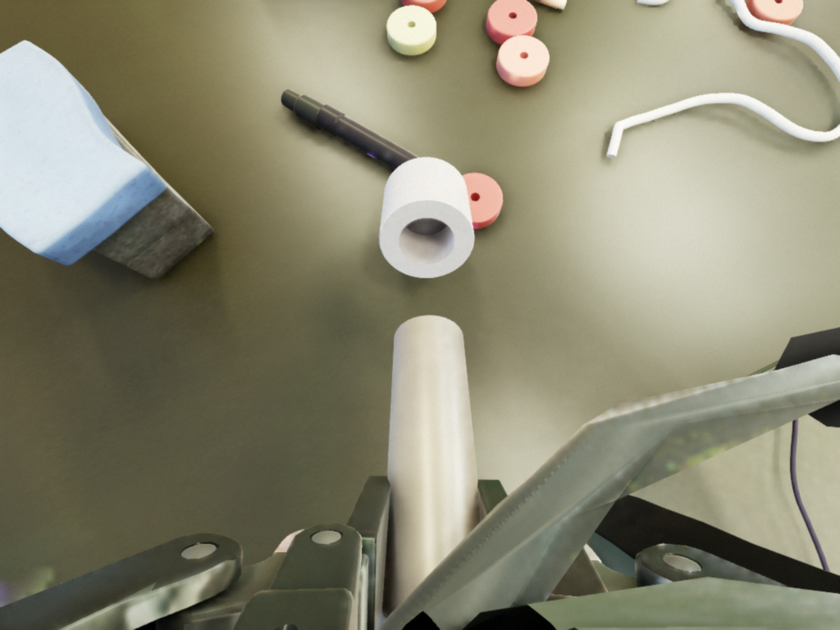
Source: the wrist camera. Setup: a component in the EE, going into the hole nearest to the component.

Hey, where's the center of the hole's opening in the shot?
(426, 242)

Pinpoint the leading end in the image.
(428, 338)

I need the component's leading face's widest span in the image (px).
69 px

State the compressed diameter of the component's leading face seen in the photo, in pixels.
45 px

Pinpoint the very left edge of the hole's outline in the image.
(398, 242)

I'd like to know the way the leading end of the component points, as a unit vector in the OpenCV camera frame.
[0.00, -0.72, 0.69]

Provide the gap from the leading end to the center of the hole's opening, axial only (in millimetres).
71.0 mm

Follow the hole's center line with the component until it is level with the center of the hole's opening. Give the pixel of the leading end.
(426, 226)

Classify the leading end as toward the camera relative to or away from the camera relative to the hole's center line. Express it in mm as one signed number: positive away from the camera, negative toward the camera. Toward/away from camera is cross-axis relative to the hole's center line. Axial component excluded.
-8.9

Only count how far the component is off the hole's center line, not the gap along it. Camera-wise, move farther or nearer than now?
Farther

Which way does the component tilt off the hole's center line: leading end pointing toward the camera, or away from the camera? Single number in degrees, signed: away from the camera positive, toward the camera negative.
-1.0
